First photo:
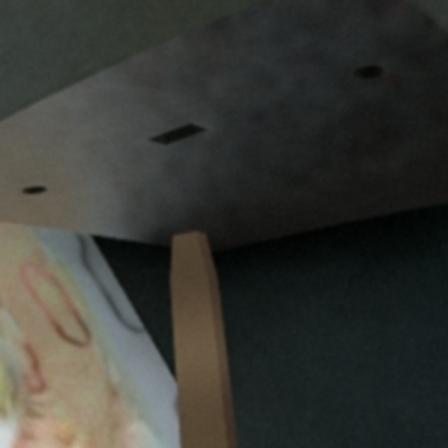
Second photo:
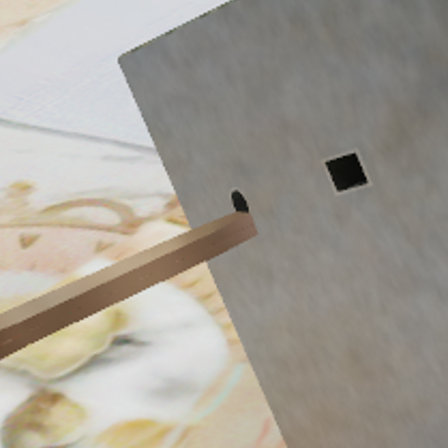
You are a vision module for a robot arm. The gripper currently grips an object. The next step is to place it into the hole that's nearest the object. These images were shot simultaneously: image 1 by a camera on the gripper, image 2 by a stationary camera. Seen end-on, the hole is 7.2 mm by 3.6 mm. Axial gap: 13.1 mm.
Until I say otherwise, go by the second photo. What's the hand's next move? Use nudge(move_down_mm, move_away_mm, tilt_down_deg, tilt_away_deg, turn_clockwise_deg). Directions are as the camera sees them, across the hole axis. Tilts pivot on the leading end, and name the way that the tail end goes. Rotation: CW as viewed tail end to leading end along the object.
nudge(-0.7, -0.5, -1, -1, -10)
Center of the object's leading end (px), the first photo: [189, 235]
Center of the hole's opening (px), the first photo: [177, 134]
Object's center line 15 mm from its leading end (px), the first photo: [200, 354]
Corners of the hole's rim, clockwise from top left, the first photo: [146, 139], [190, 123], [209, 129], [165, 145]
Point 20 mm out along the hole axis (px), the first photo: [193, 288]
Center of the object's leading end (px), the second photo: [247, 222]
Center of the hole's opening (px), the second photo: [346, 172]
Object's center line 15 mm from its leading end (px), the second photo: [123, 279]
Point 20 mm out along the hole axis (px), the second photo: [190, 240]
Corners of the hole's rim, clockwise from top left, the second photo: [324, 162], [355, 152], [368, 183], [337, 192]
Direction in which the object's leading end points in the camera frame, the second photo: [0.73, -0.43, 0.54]
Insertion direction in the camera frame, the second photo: [0.72, -0.41, 0.56]
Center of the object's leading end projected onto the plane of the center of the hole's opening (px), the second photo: [347, 179]
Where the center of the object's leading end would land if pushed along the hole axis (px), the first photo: [178, 136]
